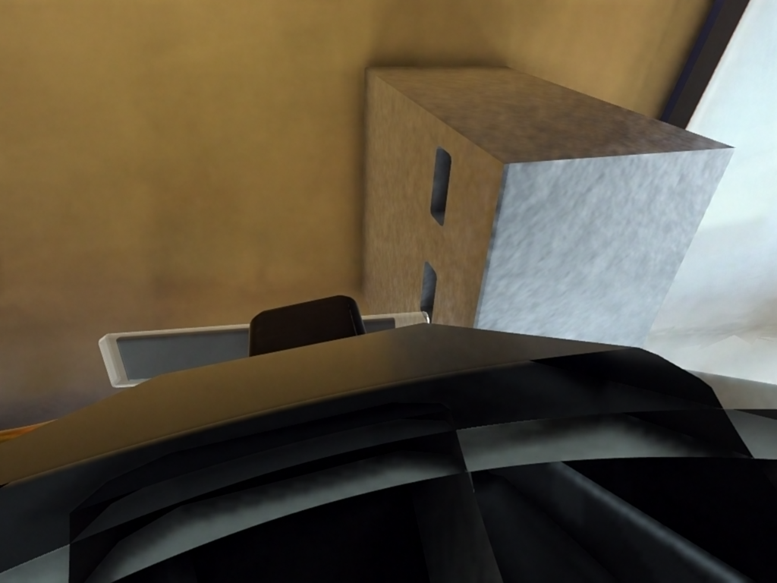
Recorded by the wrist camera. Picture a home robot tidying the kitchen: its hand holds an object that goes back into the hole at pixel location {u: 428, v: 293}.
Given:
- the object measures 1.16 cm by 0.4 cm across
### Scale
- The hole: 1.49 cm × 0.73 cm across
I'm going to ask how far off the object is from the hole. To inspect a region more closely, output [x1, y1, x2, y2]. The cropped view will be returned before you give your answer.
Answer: [290, 190, 550, 450]
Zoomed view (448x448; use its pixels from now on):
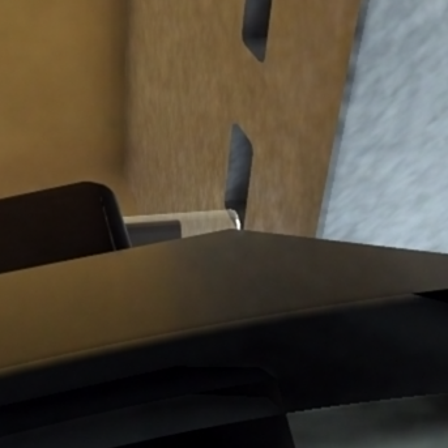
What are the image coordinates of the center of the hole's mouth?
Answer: (237, 178)
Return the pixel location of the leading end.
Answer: (239, 256)
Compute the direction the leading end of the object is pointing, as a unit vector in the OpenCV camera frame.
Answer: [1.00, -0.07, -0.01]
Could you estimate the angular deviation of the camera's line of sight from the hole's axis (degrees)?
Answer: 69°
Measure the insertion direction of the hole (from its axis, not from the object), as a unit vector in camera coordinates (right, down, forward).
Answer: [0.95, -0.14, 0.27]
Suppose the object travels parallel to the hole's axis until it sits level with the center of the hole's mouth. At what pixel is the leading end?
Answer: (269, 250)
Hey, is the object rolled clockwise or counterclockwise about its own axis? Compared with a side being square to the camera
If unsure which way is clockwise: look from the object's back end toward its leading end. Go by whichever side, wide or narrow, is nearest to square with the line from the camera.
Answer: Clockwise
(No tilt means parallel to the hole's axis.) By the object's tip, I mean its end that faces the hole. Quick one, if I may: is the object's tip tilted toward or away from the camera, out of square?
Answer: Toward
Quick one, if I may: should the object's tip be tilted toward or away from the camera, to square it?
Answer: Away
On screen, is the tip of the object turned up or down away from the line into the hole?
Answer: down
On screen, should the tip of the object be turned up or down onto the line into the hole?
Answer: up
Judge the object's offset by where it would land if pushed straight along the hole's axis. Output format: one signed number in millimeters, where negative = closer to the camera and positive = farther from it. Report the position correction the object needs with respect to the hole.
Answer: 6.8
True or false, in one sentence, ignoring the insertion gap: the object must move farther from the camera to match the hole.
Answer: True, it must move farther from the camera.
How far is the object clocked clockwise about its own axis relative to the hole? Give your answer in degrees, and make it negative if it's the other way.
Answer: -16
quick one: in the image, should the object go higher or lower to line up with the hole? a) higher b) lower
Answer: a
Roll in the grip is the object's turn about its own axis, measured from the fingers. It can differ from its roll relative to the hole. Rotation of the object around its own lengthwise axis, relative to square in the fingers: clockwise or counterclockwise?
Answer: Counterclockwise
